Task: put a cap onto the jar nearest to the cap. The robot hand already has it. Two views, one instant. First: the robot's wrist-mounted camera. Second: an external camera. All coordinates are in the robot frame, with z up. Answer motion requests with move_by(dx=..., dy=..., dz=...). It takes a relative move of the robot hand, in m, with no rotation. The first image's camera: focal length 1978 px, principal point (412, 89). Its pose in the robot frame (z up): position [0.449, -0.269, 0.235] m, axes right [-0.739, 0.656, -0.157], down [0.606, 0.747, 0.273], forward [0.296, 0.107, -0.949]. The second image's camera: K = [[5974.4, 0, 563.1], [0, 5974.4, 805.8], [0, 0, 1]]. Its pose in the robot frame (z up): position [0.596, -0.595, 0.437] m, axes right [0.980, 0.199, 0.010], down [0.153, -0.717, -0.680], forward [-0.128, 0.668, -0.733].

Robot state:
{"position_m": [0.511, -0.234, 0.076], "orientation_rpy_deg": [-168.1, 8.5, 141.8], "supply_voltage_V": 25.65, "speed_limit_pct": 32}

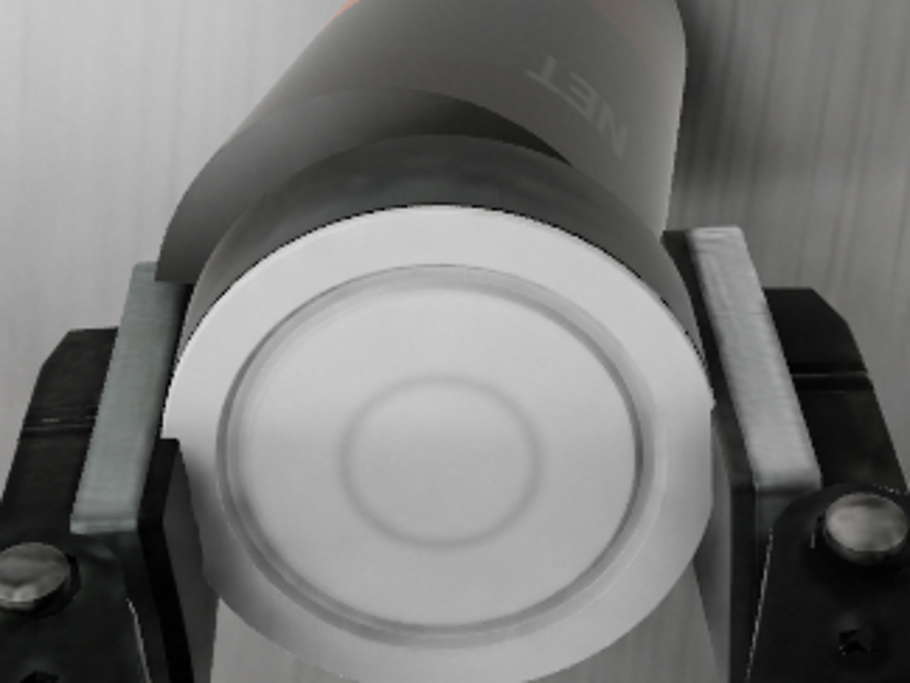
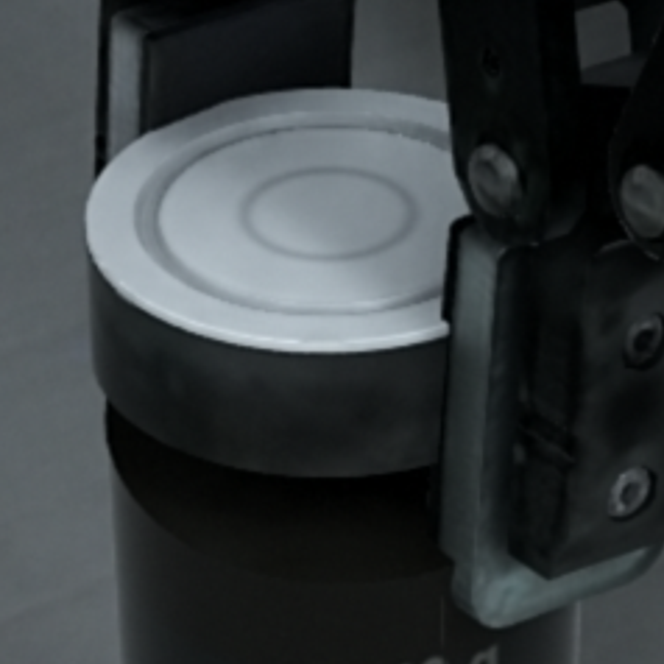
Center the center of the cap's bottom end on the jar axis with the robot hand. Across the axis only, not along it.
move_by(dx=0.002, dy=-0.004, dz=0.000)

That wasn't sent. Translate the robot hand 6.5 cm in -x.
move_by(dx=-0.065, dy=0.000, dz=0.000)

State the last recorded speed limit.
32%
